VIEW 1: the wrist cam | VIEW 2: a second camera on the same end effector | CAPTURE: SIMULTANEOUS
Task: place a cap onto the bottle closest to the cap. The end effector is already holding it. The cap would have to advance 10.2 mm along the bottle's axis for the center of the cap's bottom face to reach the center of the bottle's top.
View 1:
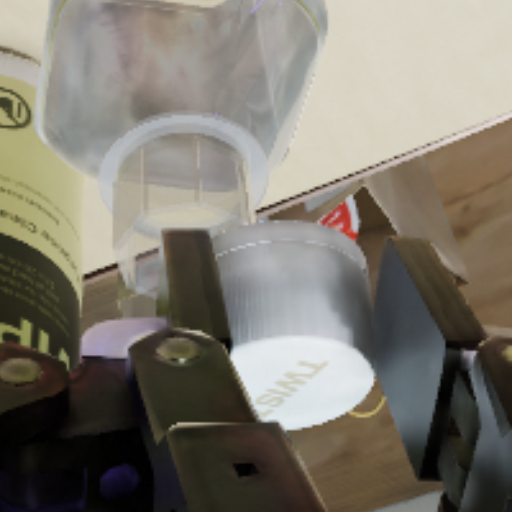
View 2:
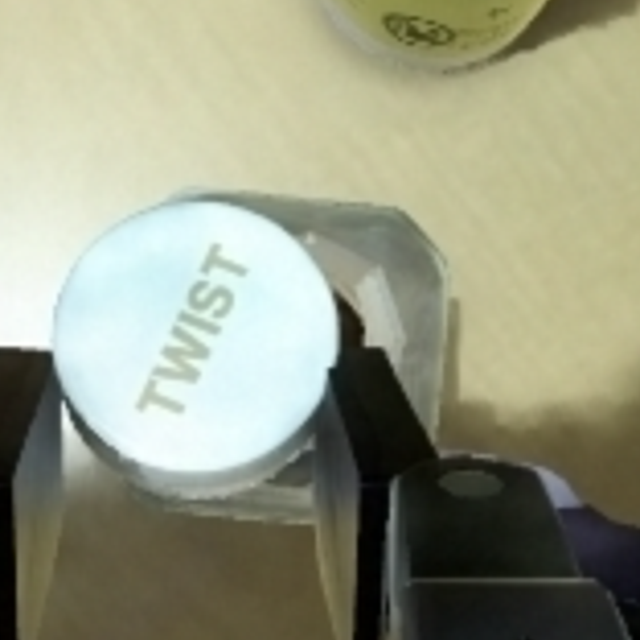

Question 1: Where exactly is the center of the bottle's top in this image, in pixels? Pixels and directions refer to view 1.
x=187, y=256
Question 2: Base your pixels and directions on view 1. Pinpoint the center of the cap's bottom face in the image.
x=272, y=279
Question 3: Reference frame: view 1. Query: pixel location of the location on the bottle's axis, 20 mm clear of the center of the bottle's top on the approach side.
x=192, y=341
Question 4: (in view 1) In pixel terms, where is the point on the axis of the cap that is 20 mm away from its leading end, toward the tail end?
x=283, y=379
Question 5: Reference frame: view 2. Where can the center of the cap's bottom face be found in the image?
x=196, y=369
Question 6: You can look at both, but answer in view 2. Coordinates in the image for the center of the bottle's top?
x=302, y=333
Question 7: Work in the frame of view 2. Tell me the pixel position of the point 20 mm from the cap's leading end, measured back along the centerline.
x=193, y=337
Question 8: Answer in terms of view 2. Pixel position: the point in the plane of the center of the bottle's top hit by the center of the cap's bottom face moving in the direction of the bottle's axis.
x=197, y=373
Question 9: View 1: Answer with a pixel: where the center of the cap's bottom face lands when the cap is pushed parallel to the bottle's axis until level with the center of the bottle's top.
x=267, y=237
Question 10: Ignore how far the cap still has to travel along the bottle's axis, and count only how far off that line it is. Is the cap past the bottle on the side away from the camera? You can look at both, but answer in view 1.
No
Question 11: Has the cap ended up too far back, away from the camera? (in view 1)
No
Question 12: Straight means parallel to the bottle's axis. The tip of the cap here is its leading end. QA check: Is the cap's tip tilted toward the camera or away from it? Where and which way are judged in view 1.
The tip is tilted 7° toward the camera.
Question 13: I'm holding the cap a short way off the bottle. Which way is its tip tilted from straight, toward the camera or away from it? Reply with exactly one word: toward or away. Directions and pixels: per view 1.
toward
